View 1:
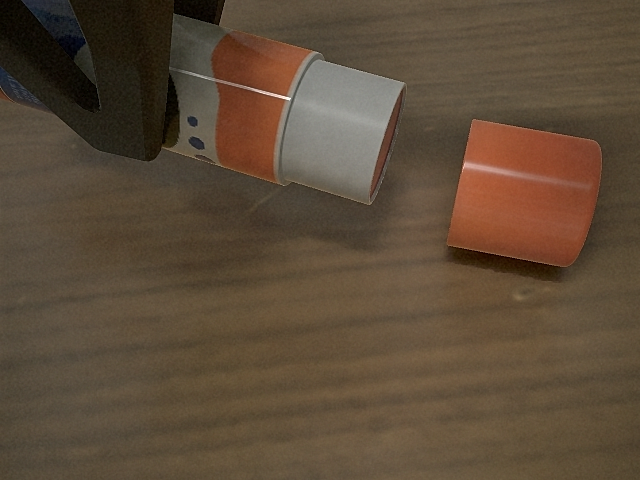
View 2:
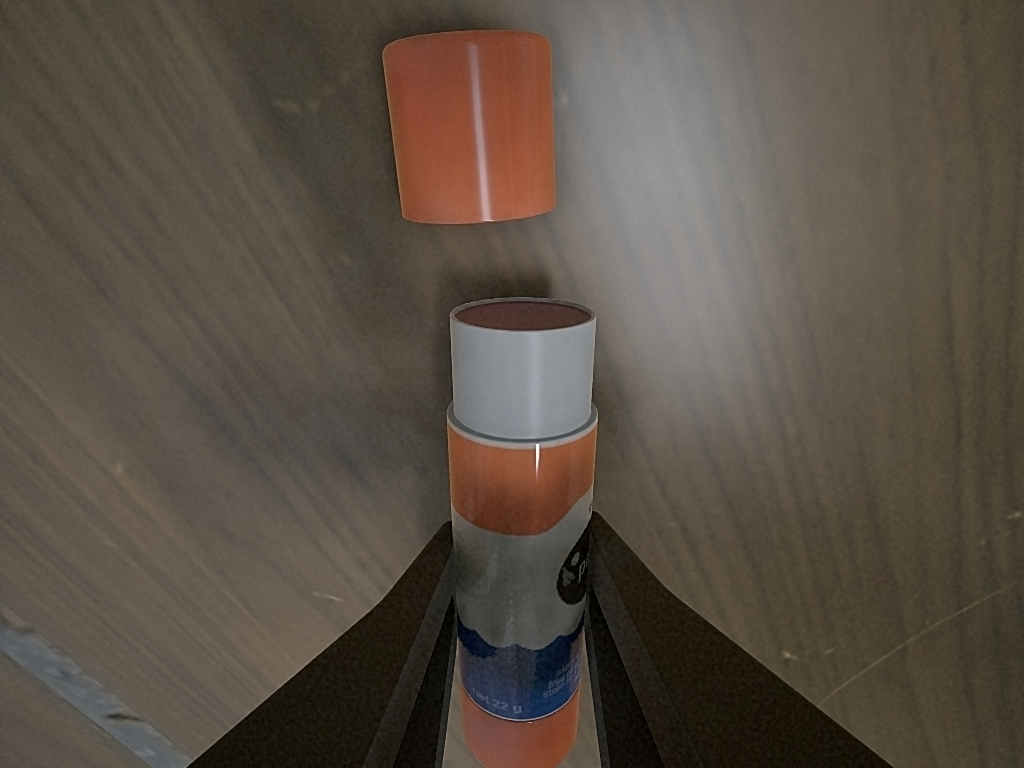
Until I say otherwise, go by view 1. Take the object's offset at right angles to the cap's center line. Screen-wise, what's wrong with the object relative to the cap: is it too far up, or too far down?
It's too far up on the screen.

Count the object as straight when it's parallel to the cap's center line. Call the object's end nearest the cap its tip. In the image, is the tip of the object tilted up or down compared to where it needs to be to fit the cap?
down

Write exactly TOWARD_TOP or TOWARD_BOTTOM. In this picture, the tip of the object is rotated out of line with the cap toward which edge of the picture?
TOWARD_BOTTOM

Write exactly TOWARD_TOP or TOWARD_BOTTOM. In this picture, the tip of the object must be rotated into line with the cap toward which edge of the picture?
TOWARD_TOP

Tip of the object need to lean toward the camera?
Yes

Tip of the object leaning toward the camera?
No

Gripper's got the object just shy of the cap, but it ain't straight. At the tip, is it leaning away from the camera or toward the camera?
Away

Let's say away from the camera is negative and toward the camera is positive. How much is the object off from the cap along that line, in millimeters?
+15 mm
